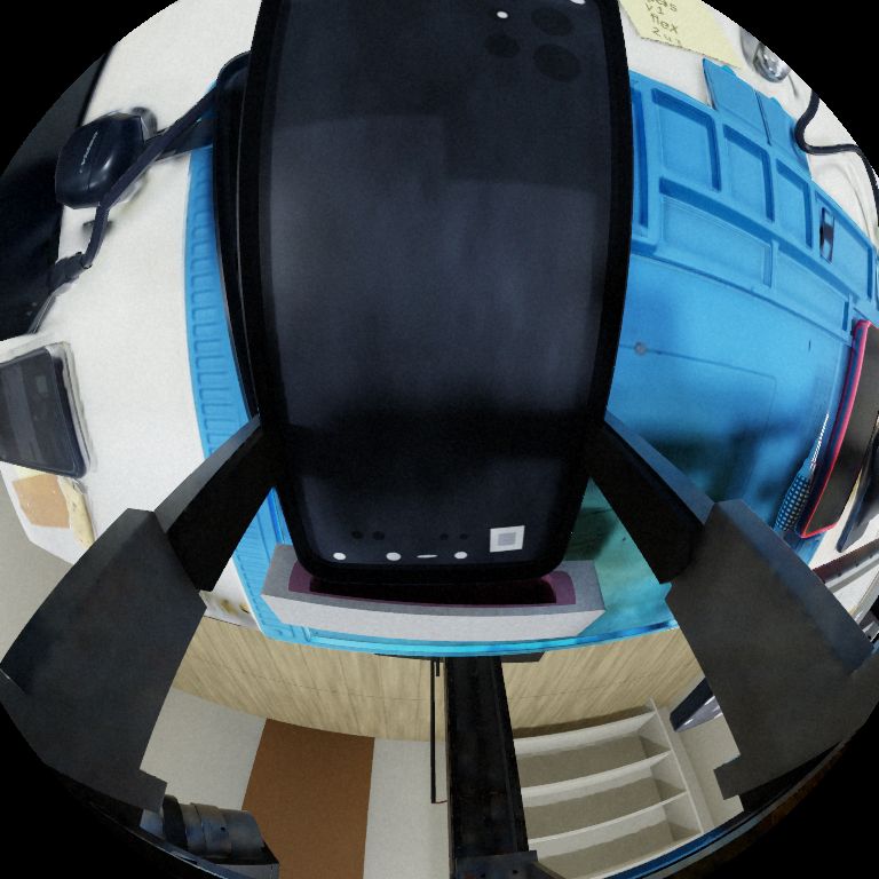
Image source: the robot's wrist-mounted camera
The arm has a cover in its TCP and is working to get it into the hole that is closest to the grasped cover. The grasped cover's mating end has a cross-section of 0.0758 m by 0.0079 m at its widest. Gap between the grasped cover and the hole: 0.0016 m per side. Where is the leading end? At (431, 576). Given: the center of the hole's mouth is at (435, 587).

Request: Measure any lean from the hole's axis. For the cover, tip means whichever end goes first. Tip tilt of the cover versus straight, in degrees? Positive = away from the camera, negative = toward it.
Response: -12°
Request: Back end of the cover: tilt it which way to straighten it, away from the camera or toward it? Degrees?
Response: Toward the camera, 12°
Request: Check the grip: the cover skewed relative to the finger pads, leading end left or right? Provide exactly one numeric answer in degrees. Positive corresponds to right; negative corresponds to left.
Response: -1
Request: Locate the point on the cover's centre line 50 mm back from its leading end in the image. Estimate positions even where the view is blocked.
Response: (433, 422)
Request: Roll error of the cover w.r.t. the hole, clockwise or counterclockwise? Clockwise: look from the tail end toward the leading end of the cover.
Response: Counterclockwise
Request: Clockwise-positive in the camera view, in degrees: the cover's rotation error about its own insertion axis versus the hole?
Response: -2°
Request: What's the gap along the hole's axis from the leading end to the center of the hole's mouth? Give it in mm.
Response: 7 mm
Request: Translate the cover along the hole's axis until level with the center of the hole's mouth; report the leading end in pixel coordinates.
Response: (429, 587)
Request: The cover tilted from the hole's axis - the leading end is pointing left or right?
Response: Right
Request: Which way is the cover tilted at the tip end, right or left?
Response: Right
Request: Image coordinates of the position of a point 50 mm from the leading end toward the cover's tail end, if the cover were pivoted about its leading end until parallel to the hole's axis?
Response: (449, 453)
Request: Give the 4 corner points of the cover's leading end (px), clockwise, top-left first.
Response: (324, 564), (536, 562), (542, 580), (319, 582)
